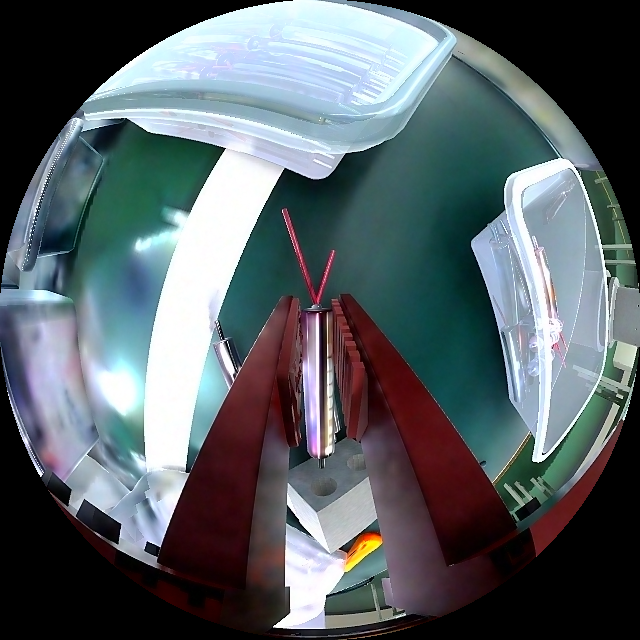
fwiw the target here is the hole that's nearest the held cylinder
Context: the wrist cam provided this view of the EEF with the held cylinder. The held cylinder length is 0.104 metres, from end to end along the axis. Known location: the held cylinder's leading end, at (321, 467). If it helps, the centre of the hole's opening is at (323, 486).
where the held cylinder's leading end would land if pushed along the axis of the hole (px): (324, 482)
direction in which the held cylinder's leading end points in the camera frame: [0.03, 0.99, 0.14]
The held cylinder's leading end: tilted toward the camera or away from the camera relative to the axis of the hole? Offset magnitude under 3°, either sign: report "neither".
neither
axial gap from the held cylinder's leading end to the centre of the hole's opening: 12.1 mm
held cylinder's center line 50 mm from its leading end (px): (317, 366)
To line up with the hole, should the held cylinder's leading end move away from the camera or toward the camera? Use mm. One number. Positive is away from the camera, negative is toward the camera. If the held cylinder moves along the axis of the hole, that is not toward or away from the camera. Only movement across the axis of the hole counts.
-2.4
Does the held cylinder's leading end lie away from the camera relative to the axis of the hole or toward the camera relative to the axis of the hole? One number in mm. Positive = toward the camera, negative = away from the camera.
-2.4
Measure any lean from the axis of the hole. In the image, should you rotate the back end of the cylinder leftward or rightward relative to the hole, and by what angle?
Leftward, 6°
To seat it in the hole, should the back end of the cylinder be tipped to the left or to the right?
left
